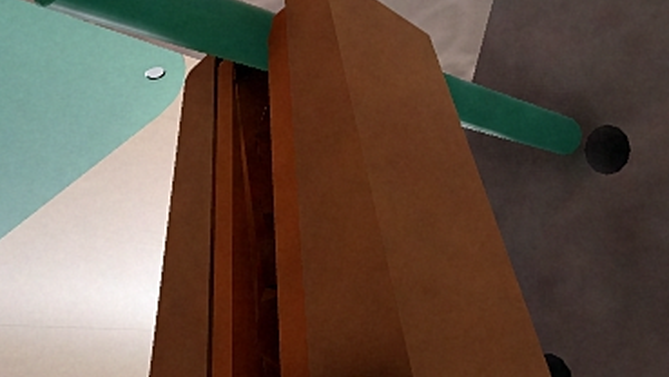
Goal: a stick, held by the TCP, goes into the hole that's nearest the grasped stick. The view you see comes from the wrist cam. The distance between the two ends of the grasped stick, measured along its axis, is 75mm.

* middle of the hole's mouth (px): [607, 149]
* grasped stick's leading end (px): [565, 136]
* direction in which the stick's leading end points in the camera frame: [0.65, 0.27, 0.71]
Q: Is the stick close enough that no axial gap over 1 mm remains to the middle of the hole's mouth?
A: yes
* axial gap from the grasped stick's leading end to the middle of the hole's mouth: 0.6 mm
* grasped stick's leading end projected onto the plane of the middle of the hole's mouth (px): [567, 136]
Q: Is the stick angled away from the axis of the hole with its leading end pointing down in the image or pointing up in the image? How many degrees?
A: down, 1°
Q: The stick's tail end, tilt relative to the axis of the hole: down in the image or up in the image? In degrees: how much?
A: up, 1°
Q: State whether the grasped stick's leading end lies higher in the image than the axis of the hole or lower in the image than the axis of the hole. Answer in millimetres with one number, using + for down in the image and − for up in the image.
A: -0.3
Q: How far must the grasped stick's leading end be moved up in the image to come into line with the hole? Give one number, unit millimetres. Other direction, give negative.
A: -0.3
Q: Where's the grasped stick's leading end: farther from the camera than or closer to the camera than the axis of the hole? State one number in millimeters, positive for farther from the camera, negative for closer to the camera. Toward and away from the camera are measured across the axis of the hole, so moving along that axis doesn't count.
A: +5.9
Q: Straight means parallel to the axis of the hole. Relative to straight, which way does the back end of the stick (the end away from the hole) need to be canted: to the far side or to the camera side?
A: Far side
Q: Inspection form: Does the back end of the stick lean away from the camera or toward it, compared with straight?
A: The back end leans 4° toward the camera.
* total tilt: 4°
